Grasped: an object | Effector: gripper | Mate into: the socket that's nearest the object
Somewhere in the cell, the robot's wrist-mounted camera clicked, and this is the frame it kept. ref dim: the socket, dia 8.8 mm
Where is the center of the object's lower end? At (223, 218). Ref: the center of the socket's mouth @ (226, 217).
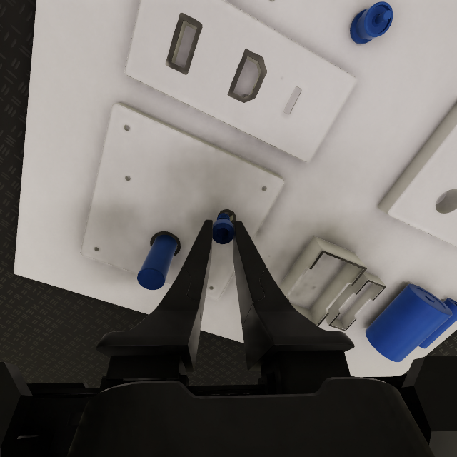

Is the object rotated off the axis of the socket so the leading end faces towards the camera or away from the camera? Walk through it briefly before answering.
If it were straight, the object would be seen about 25° from end-on
It's seen about 17° from end-on
Its tail end leans 25 - 17 = 8° towards the camera, so its leading end points away from the camera
Final answer: Away
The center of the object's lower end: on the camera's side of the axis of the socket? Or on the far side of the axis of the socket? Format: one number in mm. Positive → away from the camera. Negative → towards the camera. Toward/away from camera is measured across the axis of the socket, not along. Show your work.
Leading end at (223, 218), socket at (226, 217)
Gap along the axis ≈ 7.6 mm
Pushed straight in, it lands at (223, 214)
Its miss has a component of 3.8 px towards the camera
Scale that way ≈ 1.33 px/mm
Offset = 3.8 / 1.33 = 2.9 mm
Final answer: -2.9
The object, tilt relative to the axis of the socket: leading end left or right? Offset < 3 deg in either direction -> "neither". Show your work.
Leading end at (223, 218)
20 mm back along its center line: (223, 228)
If it were straight, that would be at (223, 233)
The difference has a component of 0.1 px left
At about 1.72 px/mm, that's 0.1 / 1.72 = 0.1 mm
Its tail end leans asin(0.1 / 20) = 0° that way
Final answer: neither
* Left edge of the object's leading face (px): (217, 218)
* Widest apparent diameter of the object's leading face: 13 px
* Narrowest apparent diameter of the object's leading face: 12 px
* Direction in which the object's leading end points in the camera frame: [-0.01, -0.33, 0.94]
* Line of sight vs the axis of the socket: 25 deg
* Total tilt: 8 deg
